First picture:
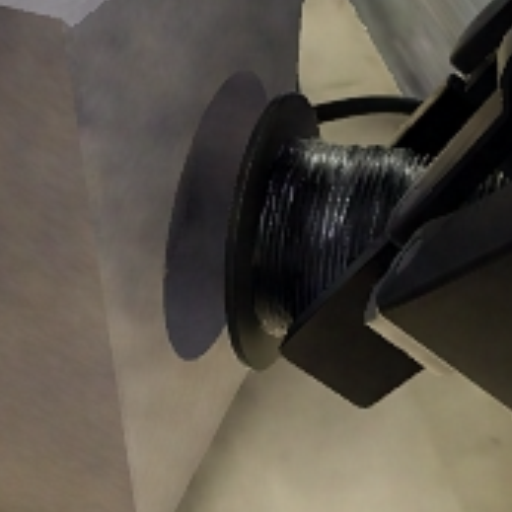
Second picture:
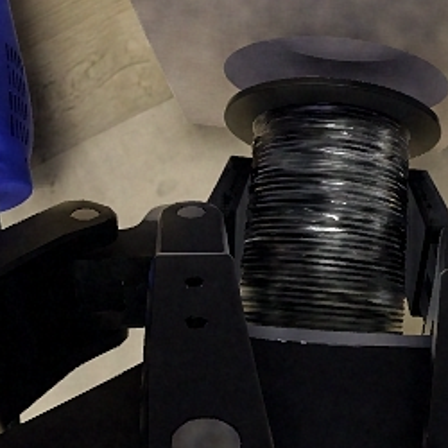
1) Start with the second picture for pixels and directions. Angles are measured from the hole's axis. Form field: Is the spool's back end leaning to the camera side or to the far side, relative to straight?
The back end leans 6° to the camera side.
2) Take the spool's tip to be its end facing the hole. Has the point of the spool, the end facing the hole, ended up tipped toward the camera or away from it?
Away from it
